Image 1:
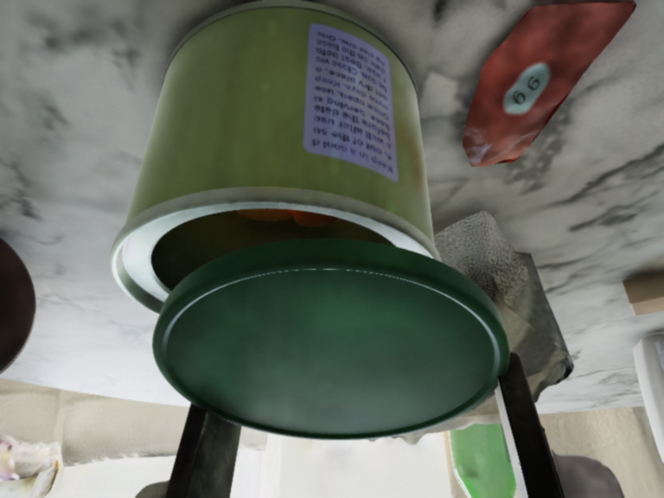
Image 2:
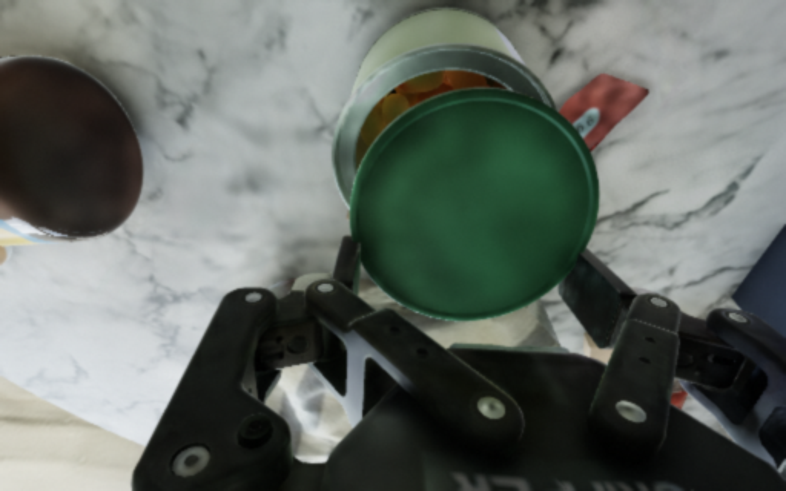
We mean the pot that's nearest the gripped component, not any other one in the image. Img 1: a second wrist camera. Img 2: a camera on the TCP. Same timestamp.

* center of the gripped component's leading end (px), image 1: (331, 354)
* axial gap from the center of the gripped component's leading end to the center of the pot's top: 15 mm
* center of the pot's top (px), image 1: (280, 292)
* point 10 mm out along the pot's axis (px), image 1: (278, 327)

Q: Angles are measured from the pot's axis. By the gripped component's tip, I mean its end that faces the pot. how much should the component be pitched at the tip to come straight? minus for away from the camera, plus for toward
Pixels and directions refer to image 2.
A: +13°

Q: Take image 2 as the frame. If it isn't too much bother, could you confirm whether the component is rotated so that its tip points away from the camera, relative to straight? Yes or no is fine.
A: Yes
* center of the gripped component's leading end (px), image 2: (470, 215)
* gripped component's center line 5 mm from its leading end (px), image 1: (330, 371)
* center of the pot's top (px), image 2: (442, 167)

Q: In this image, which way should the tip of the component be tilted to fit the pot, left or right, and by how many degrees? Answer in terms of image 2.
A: Right, 7 degrees
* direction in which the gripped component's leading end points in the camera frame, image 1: [0.02, -0.72, 0.69]

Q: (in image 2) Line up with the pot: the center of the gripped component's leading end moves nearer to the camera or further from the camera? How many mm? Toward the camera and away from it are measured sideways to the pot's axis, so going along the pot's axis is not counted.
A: nearer, 13 mm
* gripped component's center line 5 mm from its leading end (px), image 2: (473, 220)
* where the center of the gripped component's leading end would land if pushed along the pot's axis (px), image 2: (466, 193)
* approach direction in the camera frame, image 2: [0.04, -0.65, 0.76]
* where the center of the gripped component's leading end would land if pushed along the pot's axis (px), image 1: (331, 302)

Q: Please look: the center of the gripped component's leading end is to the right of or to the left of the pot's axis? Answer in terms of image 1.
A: right

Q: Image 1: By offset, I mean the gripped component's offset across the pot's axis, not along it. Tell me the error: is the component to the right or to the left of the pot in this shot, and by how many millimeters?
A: To the right, 14 millimeters
